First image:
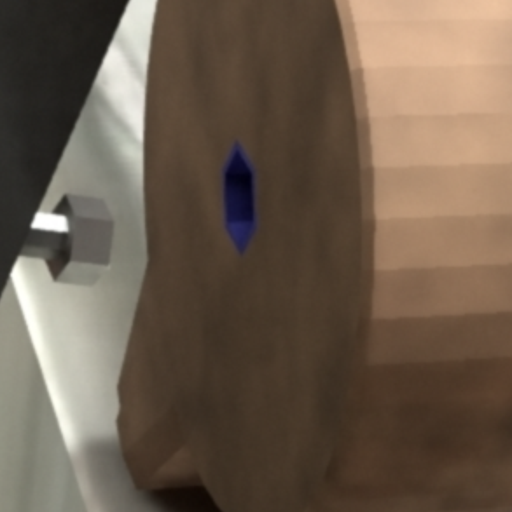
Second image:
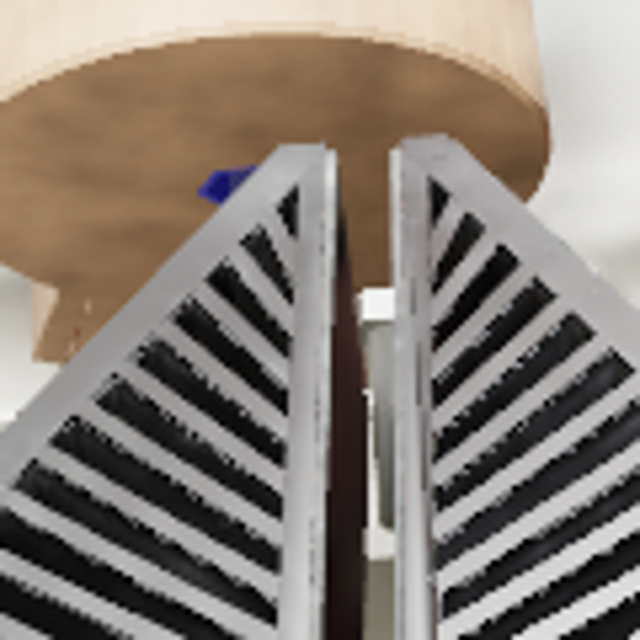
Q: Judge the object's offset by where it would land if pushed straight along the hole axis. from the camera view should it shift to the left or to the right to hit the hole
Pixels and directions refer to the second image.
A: to the left
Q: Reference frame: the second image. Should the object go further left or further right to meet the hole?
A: left
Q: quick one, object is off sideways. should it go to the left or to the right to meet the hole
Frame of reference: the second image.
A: to the left
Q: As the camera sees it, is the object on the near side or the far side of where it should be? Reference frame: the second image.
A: the near side
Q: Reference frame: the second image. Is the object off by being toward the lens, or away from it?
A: Toward the lens, 3 mm.
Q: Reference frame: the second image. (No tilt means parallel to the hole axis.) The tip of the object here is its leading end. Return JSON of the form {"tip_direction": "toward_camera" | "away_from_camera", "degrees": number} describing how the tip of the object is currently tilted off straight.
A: {"tip_direction": "away_from_camera", "degrees": 11}
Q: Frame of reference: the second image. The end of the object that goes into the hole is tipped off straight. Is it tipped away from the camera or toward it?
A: away
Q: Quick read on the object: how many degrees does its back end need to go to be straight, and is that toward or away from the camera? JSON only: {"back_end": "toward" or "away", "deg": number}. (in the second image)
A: {"back_end": "away", "deg": 11}
